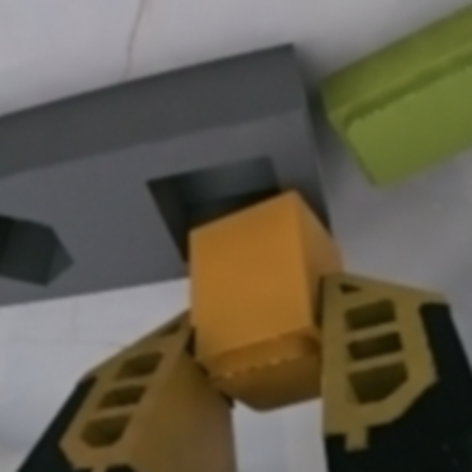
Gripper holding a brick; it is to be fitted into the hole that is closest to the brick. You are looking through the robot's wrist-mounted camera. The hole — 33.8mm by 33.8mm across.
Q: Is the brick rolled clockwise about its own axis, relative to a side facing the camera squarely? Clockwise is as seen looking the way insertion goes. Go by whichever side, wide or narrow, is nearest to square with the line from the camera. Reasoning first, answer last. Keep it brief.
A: Across its leading end, its midline runs from (218, 260) to (320, 222)
Square to the camera, that would run from (211, 247) to (324, 236)
So it's rolled about 24° counterclockwise
Answer: No
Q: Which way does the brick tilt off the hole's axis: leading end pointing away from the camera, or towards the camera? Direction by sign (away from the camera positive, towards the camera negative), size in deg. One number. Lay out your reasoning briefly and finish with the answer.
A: Leading end at (267, 241)
30 mm back along its center line: (277, 337)
If it were straight, that would be at (273, 330)
The difference has a component of 7.8 px away from the camera
At about 2.28 px/mm, that's 7.8 / 2.28 = 3.4 mm
Its tail end leans asin(3.4 / 30) = 7° that way, so its leading end points towards the camera
Answer: -7
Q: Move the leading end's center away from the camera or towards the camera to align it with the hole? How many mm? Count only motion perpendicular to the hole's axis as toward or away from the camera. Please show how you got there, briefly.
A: Leading end at (267, 241), hole at (223, 213)
Gap along the axis ≈ 4.4 mm
Pushed straight in, it lands at (267, 230)
Its miss has a component of 18.3 px away from the camera
Scale that way ≈ 2.55 px/mm
Offset = 18.3 / 2.55 = 7.2 mm
Answer: Towards, 7.2 mm
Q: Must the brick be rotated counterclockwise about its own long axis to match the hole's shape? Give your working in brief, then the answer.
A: Across its leading end, its midline runs from (218, 260) to (320, 222)
Matched to the hole, that would run from (212, 252) to (324, 230)
So it's rolled about 15° counterclockwise
Answer: No
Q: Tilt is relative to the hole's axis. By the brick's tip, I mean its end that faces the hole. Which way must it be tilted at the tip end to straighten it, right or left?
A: right
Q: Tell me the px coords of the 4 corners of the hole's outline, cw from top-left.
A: (144, 180), (270, 154), (295, 243), (184, 263)
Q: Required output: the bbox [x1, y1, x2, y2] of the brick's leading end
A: [188, 189, 341, 285]
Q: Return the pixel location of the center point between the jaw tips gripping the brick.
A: (271, 291)
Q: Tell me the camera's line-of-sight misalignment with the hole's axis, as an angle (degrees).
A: 44°
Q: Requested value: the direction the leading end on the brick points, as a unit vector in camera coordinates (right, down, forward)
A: [-0.07, -0.74, 0.67]
